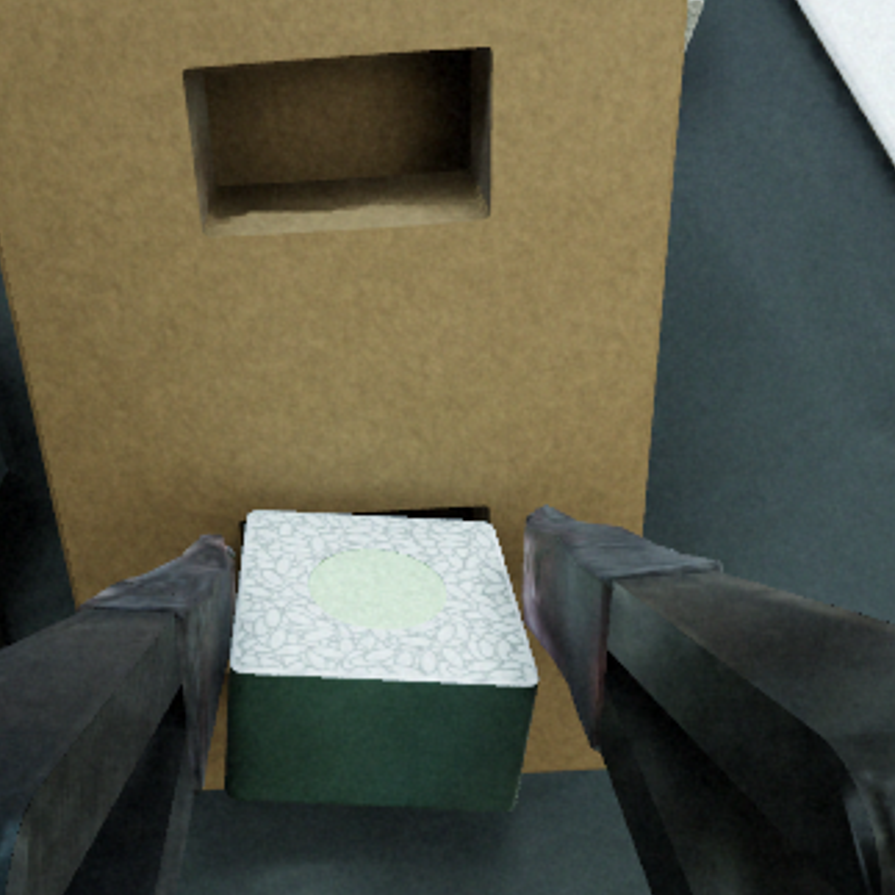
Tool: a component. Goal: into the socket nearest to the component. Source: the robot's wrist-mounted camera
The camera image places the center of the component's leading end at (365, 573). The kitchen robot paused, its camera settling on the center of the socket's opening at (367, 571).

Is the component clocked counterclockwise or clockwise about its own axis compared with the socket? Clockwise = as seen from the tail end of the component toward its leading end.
clockwise

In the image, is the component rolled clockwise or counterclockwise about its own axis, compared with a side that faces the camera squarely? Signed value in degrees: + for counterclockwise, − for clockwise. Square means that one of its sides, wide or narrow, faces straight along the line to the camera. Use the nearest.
-8
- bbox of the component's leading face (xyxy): [243, 507, 492, 635]
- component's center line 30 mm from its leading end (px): (374, 706)

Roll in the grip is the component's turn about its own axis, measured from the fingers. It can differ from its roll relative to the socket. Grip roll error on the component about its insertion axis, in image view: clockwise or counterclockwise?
clockwise

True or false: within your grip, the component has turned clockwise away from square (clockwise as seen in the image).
True
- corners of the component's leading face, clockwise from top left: (248, 507), (492, 520), (474, 635), (243, 624)

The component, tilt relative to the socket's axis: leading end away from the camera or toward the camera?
away

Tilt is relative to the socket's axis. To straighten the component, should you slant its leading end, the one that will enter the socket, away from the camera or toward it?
toward
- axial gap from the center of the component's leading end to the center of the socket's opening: 2.5 mm
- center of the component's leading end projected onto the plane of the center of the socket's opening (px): (364, 563)

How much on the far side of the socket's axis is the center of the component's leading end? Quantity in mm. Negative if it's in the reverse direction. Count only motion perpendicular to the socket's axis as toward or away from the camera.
-1.5

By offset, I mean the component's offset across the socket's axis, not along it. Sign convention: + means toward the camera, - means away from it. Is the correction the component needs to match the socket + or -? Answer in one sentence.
The correction is -.
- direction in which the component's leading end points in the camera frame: [-0.01, -0.44, 0.90]
